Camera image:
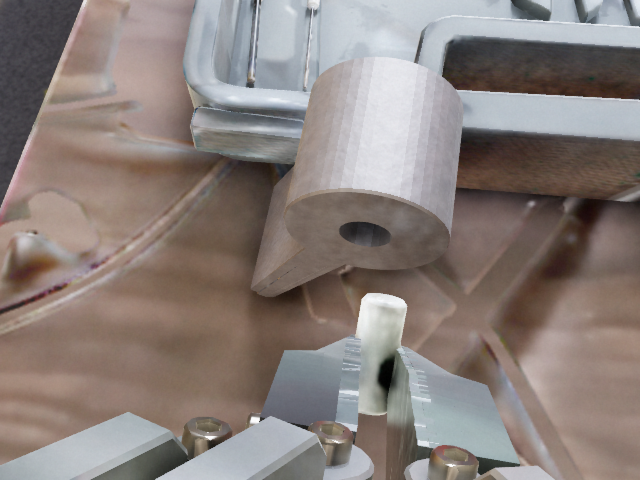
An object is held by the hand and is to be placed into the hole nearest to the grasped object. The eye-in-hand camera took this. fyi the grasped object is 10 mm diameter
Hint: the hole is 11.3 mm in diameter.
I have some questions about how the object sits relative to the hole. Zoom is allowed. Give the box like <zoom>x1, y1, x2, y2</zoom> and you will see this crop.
<zoom>260, 120, 610, 470</zoom>
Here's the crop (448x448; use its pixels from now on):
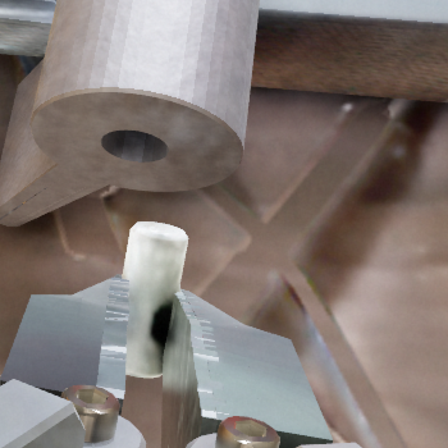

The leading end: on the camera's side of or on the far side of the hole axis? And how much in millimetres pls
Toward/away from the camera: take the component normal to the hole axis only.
camera's side, 6.4 mm

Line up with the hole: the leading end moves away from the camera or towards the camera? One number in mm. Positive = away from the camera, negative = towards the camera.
6.4

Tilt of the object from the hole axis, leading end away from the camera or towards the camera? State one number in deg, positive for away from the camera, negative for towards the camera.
-33.9

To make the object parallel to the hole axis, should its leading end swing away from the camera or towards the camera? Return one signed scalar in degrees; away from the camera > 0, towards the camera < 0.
33.9
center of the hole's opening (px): x=134, y=146
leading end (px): x=160, y=228
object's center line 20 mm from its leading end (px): x=138, y=351
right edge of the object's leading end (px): x=189, y=233
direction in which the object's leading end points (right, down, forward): [0.16, -0.98, -0.15]

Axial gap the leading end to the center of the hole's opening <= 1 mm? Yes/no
no
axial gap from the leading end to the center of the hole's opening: 16.3 mm
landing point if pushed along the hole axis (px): x=174, y=134
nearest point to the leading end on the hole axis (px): x=119, y=236
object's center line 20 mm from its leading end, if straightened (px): x=142, y=356
